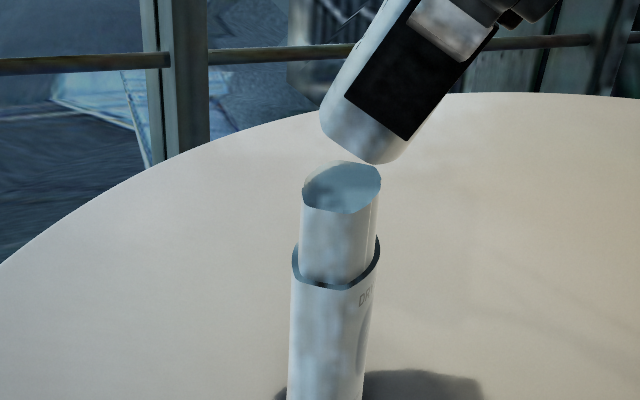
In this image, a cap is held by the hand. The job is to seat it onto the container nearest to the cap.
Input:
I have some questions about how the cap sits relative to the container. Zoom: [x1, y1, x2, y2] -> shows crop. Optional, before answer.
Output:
[300, 50, 490, 240]
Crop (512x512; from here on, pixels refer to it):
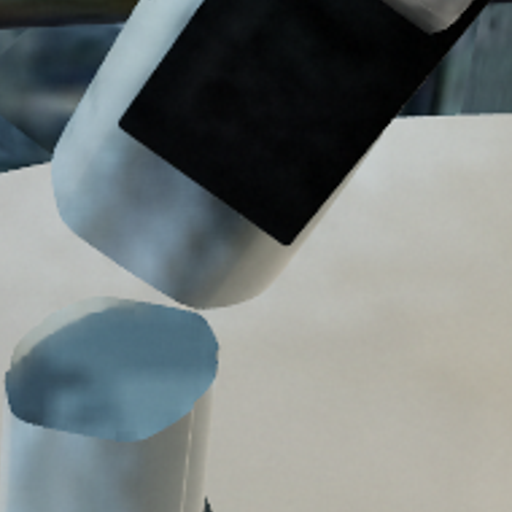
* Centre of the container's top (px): (115, 359)
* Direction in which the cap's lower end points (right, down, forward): [-0.48, 0.72, 0.49]
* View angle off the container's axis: 63.2°
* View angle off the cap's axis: 68.5°
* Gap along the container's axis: 21 mm
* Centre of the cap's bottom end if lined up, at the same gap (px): (128, 203)
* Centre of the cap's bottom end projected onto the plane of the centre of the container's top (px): (155, 362)
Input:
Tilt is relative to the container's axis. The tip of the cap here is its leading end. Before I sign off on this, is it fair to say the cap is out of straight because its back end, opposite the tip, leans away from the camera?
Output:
No
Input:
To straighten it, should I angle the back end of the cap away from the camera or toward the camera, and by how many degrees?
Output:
Away from the camera, 3.2 degrees
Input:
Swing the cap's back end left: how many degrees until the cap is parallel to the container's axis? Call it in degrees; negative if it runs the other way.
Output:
25.8
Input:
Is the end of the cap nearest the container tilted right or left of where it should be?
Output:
left
